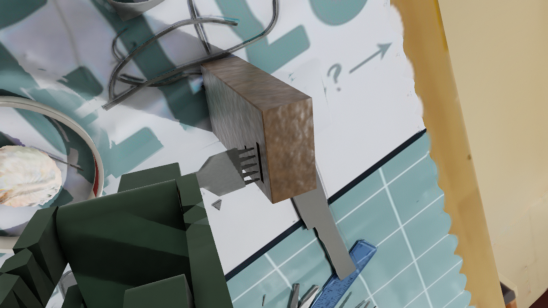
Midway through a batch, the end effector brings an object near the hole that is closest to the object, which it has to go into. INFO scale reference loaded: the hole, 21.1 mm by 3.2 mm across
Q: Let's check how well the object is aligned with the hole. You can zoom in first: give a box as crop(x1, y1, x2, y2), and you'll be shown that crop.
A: crop(180, 110, 290, 220)
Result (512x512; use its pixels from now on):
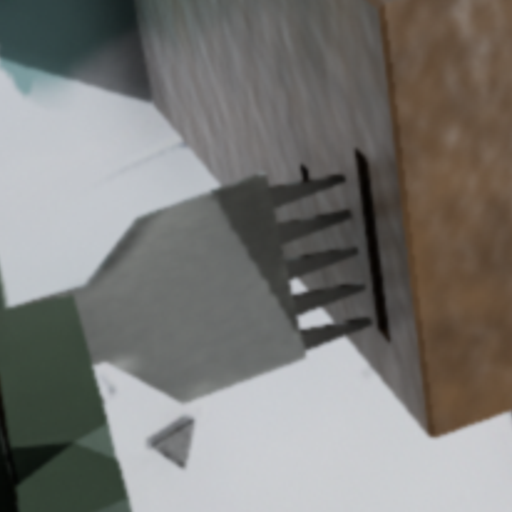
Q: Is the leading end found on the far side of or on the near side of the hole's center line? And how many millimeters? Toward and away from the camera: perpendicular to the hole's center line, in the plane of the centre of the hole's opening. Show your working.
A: Leading end at [359, 248], hole at [373, 247]
Gap along the axis ≈ 0.5 mm
Pushed straight in, it lands at [363, 247]
Its miss has a component of 8.9 px to the far side
Scale that way ≈ 2.91 px/mm
Offset = 8.9 / 2.91 = 3.1 mm
So: 3.1 mm to the far side
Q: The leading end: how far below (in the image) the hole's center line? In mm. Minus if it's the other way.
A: -0.3
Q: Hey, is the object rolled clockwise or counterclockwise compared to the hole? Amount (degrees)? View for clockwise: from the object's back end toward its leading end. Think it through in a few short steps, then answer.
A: Across its leading end, its midline runs from [342, 173] to [376, 322]
Matched to the hole, that would run from [351, 179] to [367, 315]
So it's rolled about 18° counterclockwise
So: 18° counterclockwise
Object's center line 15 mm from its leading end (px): [219, 291]
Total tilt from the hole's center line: 1°
